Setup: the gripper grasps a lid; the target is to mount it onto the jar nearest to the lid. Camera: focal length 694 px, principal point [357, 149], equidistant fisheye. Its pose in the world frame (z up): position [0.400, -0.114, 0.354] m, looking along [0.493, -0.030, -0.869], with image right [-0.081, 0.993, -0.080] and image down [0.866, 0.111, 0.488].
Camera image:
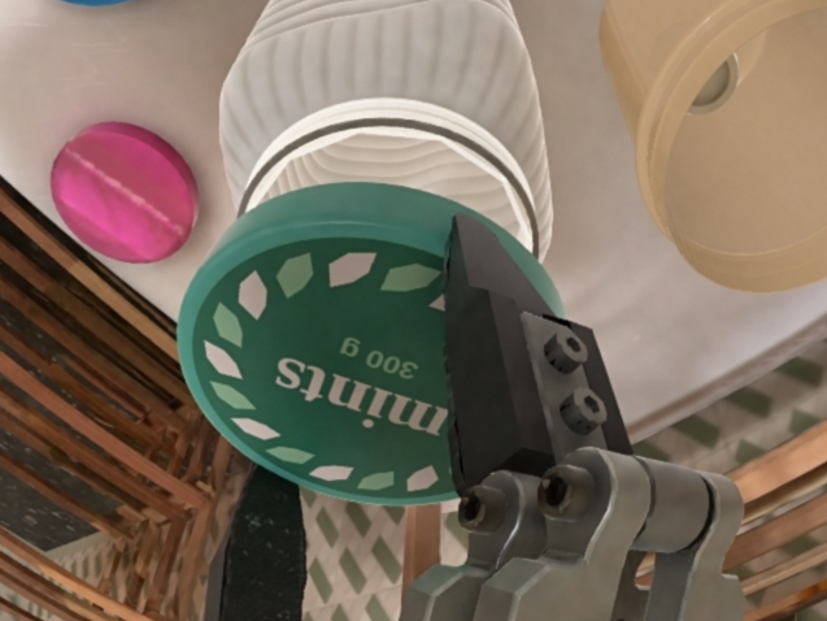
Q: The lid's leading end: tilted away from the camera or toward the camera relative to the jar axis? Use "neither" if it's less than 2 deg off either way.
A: Away
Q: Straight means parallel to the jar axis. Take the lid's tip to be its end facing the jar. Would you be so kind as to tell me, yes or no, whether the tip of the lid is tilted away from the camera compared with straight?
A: Yes
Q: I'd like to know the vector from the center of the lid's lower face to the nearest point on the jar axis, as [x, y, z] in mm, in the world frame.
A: [4.0, 0.9, 0.0]
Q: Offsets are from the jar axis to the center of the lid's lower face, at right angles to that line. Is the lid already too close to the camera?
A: Yes
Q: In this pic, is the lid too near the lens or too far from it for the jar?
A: Too near
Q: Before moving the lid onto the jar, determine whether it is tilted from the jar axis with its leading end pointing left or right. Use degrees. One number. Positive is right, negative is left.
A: 6
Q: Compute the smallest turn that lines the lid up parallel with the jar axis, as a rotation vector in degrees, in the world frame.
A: [-6, 3, 0]
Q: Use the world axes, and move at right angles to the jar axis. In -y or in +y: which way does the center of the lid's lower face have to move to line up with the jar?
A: +y
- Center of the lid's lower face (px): [375, 351]
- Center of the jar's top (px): [385, 257]
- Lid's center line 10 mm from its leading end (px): [367, 381]
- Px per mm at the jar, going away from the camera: 2.8
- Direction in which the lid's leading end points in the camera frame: [0.18, -0.43, 0.89]
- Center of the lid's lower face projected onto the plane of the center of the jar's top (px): [383, 246]
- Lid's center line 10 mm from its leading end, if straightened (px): [372, 384]
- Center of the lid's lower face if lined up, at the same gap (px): [377, 363]
